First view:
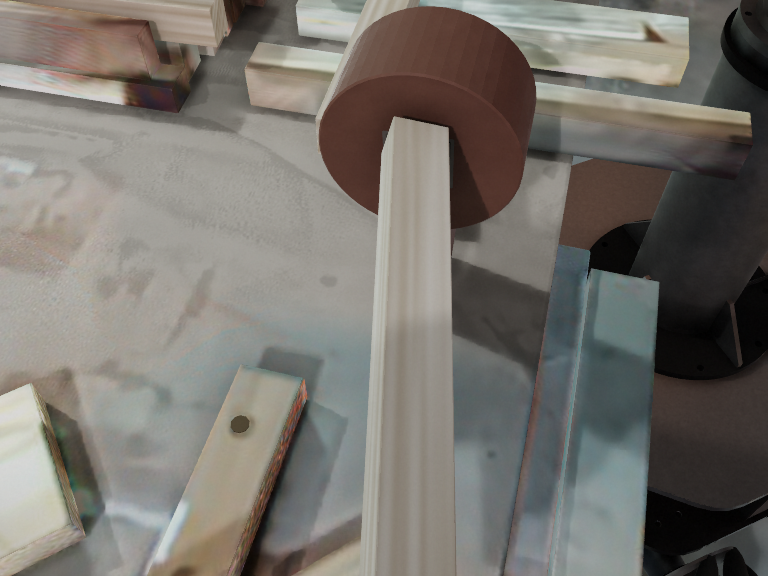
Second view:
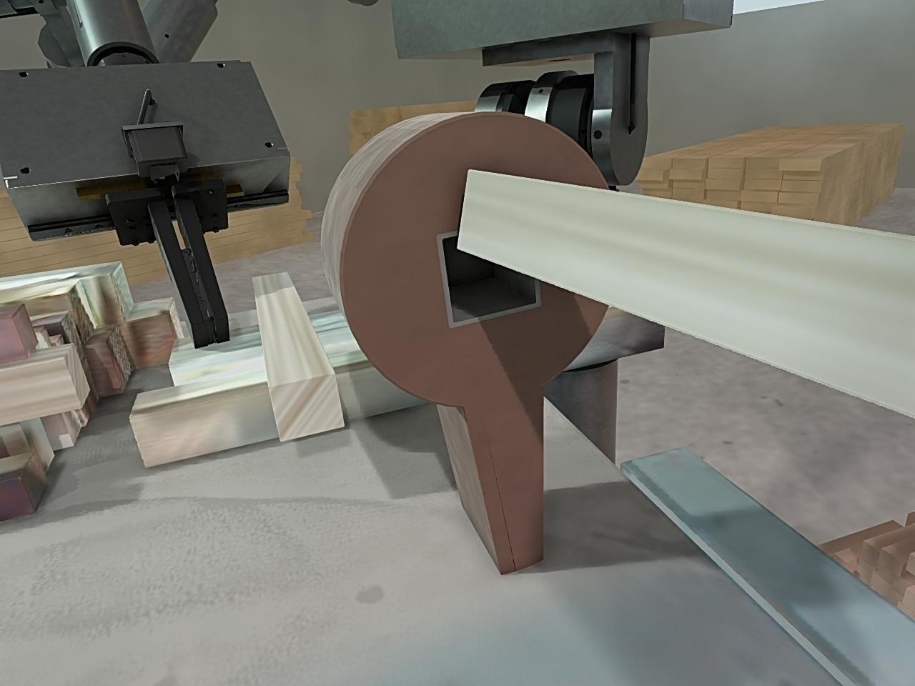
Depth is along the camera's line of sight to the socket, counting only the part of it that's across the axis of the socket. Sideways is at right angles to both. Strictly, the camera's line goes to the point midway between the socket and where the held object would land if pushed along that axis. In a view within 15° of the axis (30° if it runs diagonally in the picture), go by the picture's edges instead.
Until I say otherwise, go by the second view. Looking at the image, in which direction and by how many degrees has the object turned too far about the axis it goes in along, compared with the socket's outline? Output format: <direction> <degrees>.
clockwise 17
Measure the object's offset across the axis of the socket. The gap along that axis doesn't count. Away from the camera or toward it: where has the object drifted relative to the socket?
Toward it
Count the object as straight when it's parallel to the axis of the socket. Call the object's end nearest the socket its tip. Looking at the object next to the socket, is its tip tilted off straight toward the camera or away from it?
Its tip is tilted off toward the camera.
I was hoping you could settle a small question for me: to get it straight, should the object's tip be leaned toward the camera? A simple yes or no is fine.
No
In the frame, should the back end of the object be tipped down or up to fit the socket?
down
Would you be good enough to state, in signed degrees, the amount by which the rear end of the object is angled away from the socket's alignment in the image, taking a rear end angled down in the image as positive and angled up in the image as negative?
-5°
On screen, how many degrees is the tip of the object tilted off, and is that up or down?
5°, down
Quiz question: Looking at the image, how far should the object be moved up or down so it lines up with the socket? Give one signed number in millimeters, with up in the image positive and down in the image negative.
-12.4 mm
